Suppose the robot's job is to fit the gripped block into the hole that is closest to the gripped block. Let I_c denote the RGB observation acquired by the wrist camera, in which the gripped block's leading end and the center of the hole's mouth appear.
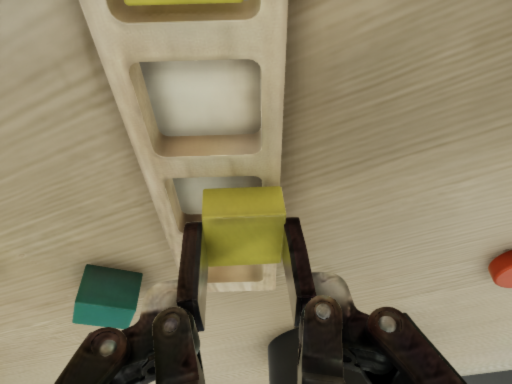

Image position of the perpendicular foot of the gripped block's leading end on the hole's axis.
(216, 212)
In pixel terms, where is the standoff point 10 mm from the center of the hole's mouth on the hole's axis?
(216, 226)
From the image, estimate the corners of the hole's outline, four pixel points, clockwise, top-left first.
(162, 178), (262, 175), (262, 231), (179, 234)
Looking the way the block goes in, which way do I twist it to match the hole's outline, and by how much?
Counterclockwise, 2°
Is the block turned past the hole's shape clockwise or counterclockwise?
clockwise
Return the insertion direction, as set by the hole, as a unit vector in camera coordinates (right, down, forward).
[-0.02, -0.76, 0.64]
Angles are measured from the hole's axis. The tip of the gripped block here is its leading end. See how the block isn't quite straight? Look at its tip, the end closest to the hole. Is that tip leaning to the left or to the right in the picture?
Left
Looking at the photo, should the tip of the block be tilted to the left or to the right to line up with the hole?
To the right.
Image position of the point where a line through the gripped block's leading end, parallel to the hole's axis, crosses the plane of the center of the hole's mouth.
(242, 207)
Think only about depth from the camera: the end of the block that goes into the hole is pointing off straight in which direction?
Away from the camera
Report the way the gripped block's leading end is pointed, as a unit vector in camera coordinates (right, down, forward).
[-0.08, -0.68, 0.73]
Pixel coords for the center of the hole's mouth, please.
(217, 207)
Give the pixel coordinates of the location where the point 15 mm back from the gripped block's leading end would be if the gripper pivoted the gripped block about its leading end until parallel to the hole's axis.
(242, 242)
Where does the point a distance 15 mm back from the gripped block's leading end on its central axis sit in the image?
(244, 239)
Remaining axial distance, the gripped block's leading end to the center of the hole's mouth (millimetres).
2.8 mm
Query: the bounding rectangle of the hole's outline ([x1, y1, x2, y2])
[162, 175, 262, 234]
